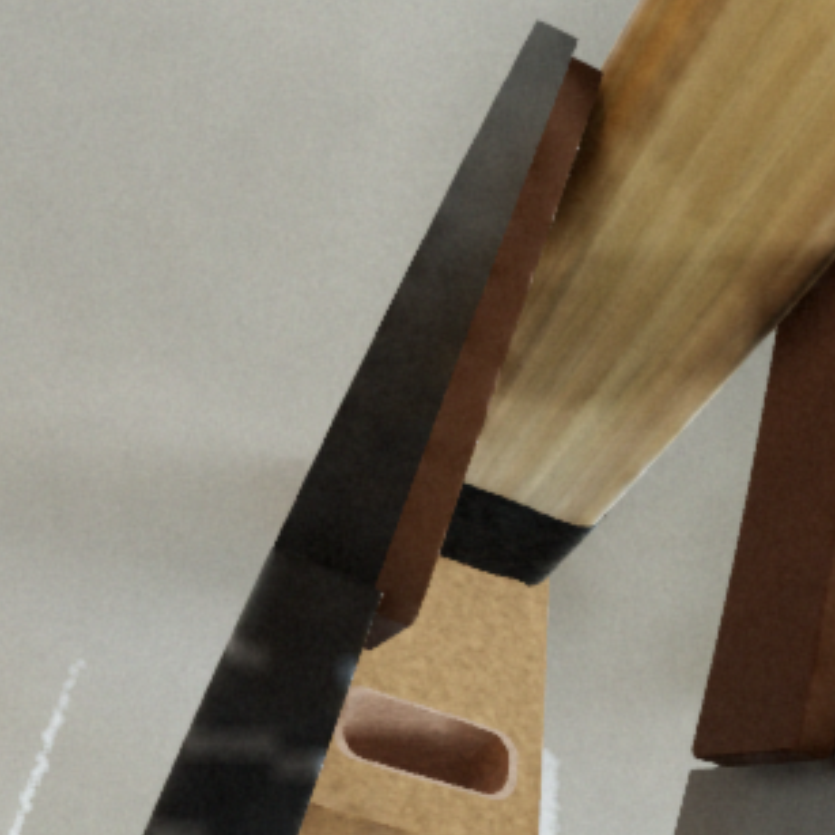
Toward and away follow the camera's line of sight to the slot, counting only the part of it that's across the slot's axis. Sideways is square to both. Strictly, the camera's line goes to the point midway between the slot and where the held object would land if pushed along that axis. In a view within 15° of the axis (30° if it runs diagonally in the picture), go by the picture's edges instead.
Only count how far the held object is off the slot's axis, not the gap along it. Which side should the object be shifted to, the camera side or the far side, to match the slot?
The camera side, 6 mm.
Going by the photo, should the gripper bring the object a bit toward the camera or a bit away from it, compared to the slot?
A bit toward the camera, 6 mm.
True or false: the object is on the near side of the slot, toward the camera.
False
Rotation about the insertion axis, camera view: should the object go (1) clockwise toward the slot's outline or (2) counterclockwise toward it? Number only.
2
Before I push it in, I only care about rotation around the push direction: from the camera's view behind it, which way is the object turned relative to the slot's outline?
Clockwise
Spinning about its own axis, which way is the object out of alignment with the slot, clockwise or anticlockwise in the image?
It's out clockwise.
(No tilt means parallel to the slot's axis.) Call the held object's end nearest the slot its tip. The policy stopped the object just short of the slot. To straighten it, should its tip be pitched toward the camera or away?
Its tip should be pitched toward the camera.
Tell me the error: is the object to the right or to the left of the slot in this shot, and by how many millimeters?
To the left, 16 millimeters
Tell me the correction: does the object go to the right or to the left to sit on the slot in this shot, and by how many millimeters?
To the right, 16 millimeters
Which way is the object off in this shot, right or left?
It's off to the left.
